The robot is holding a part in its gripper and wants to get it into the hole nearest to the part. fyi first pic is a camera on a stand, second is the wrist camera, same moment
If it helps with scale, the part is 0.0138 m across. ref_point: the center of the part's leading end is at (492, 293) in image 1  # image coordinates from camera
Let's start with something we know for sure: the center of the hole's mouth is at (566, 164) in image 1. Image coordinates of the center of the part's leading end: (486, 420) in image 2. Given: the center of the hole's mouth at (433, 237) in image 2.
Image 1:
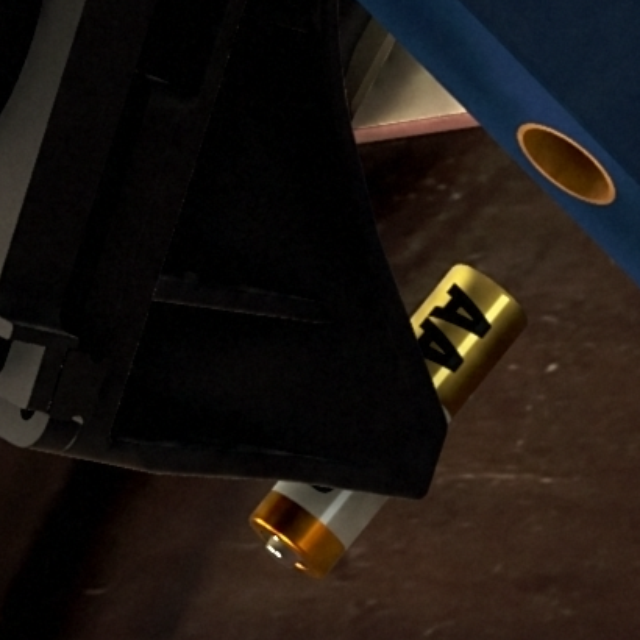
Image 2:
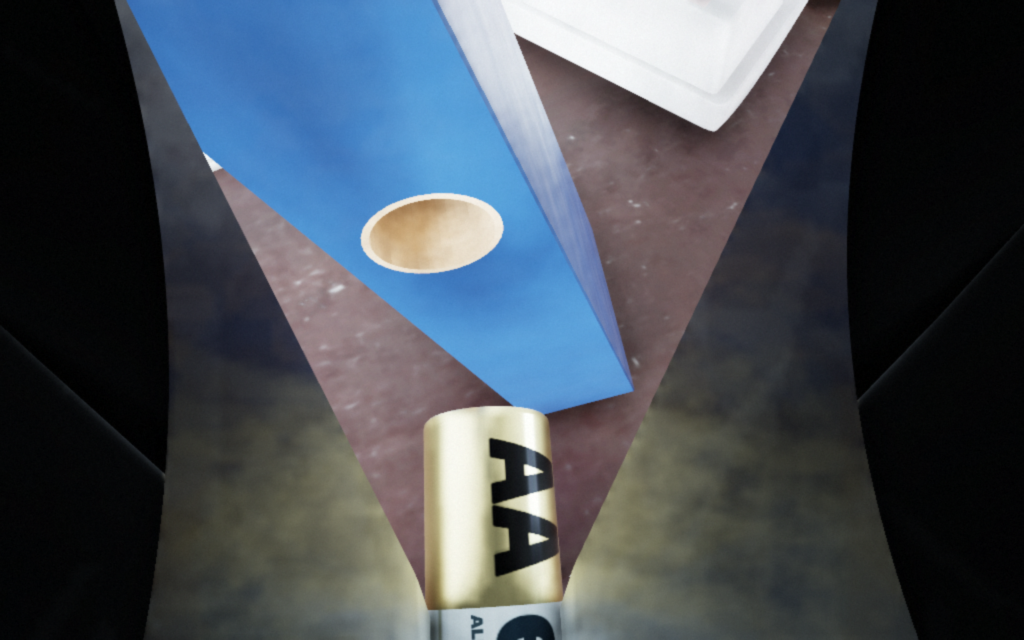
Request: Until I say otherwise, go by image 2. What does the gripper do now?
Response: Swing the part's back end 6° right and 3° to the near side, pivoting on its leading end. Shift the part 2.9 mm left and 1.6 mm to the near side. Then slide it straight in.
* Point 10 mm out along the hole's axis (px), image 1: (527, 214)
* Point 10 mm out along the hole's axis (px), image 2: (443, 308)
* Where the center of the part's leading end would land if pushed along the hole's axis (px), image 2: (457, 240)
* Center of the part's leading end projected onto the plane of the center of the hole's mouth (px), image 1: (584, 174)
